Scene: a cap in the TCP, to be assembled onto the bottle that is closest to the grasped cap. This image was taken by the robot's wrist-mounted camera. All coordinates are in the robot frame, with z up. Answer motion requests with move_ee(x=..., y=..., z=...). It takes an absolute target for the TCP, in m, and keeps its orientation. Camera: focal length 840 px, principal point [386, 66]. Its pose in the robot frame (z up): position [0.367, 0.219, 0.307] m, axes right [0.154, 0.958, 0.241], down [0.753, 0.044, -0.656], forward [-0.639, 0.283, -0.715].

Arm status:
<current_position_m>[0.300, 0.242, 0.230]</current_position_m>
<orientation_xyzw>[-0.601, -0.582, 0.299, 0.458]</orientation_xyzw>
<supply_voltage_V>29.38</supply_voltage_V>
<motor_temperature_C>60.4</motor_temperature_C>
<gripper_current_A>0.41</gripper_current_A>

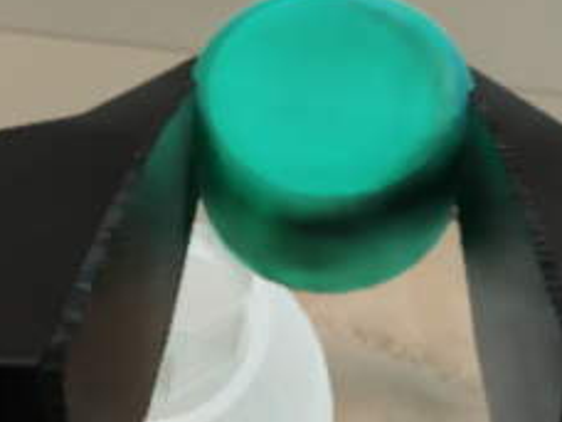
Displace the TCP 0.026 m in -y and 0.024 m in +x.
move_ee(x=0.324, y=0.216, z=0.230)
